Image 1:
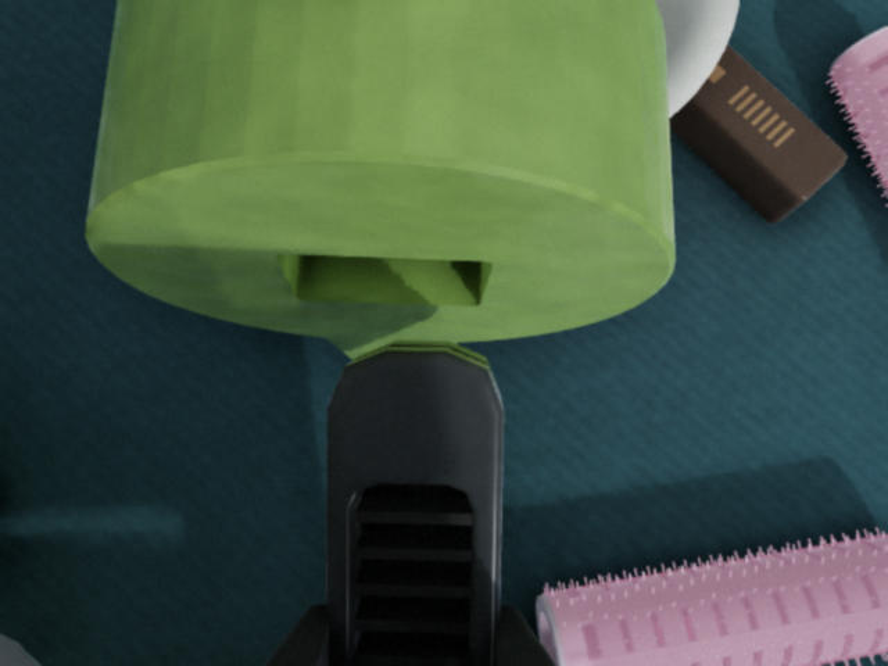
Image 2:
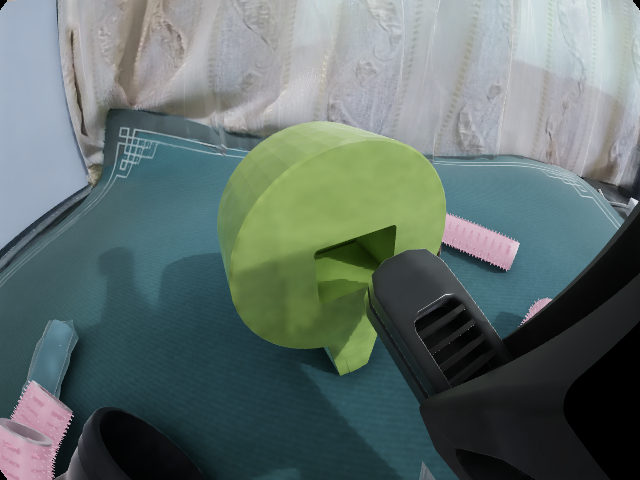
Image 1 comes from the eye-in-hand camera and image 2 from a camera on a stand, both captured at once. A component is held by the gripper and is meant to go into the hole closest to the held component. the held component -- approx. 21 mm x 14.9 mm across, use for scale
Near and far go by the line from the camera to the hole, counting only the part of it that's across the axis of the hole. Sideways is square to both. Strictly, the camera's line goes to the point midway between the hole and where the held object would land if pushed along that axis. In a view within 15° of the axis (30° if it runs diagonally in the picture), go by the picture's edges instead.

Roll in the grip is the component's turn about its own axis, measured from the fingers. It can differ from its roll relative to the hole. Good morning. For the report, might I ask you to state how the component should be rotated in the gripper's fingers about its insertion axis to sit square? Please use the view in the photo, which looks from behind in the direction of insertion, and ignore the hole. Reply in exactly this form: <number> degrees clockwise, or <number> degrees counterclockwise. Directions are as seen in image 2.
3.2 degrees clockwise
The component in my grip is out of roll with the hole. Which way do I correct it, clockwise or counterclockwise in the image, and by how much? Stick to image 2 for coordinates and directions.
Clockwise, by 4.2°.
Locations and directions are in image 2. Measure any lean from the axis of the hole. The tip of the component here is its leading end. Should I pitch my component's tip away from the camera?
Yes.
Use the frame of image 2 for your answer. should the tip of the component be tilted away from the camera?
yes
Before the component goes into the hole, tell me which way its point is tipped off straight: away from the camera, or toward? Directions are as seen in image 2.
Toward
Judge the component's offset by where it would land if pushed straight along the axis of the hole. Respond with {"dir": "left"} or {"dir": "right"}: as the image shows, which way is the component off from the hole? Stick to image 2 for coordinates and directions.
{"dir": "right"}
